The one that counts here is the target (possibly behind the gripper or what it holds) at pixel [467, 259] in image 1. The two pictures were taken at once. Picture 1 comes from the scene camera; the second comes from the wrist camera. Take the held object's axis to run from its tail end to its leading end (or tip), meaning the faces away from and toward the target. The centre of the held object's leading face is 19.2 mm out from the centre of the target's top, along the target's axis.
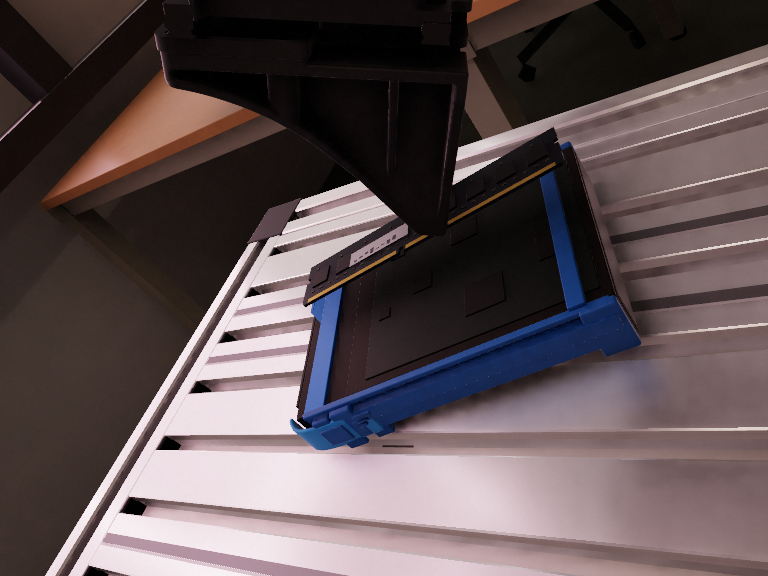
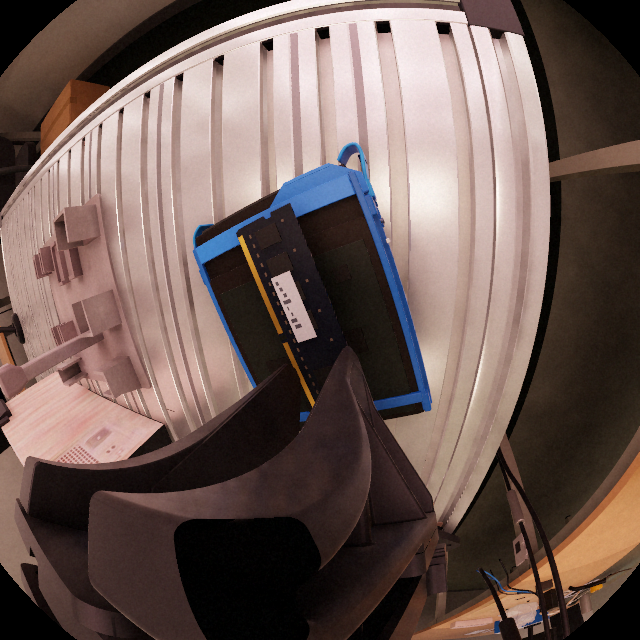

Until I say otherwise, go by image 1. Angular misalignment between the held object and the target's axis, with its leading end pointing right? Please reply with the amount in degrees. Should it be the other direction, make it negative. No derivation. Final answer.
+1

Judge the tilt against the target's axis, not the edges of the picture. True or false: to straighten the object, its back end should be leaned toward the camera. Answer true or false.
true

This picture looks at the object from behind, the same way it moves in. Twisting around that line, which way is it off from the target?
Counterclockwise.

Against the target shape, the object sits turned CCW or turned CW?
CCW

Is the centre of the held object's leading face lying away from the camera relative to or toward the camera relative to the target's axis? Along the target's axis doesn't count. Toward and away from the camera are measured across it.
away

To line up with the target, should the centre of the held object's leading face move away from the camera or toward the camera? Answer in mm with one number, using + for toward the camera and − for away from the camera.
+14

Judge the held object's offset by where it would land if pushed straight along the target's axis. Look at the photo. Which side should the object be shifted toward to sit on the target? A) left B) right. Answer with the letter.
B
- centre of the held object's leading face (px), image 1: (424, 225)
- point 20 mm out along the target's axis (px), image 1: (444, 228)
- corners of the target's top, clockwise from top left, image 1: (378, 236), (561, 144), (602, 294), (361, 388)
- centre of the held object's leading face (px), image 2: (317, 347)
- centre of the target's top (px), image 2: (315, 354)
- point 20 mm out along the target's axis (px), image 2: (304, 371)
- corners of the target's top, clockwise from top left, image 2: (211, 297), (373, 234), (425, 409), (277, 430)
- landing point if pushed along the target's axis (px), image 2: (326, 332)
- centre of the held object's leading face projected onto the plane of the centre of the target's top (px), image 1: (446, 253)
